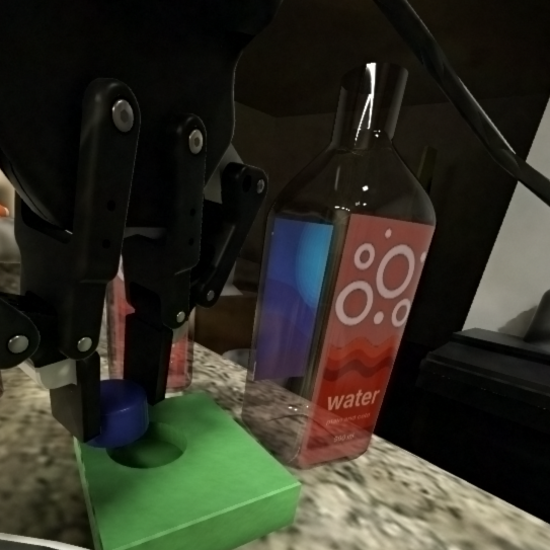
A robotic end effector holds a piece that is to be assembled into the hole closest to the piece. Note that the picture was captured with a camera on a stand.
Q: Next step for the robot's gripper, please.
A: Tilt the piece's rear end 2° right and 4° away from the camera, pivoting on its leading end. Move the piece 14.5 mm right and 10.3 mm toward the camera. Then push it straight in.

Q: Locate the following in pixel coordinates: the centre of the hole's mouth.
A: (147, 442)

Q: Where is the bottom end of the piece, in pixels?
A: (113, 425)

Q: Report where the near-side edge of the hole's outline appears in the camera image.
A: (150, 468)

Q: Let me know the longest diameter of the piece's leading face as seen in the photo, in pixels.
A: 73

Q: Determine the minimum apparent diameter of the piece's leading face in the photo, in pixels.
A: 40

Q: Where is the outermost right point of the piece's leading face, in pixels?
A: (148, 422)

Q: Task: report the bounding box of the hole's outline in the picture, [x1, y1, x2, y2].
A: [105, 421, 187, 468]

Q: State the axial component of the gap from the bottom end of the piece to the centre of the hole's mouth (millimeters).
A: 3.4

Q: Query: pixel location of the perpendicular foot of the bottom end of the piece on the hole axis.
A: (147, 435)

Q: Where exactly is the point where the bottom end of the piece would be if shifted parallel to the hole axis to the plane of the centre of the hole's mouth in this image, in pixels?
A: (113, 432)

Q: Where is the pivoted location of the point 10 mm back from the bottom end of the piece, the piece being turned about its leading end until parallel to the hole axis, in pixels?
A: (112, 406)

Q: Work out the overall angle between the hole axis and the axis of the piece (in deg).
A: 4
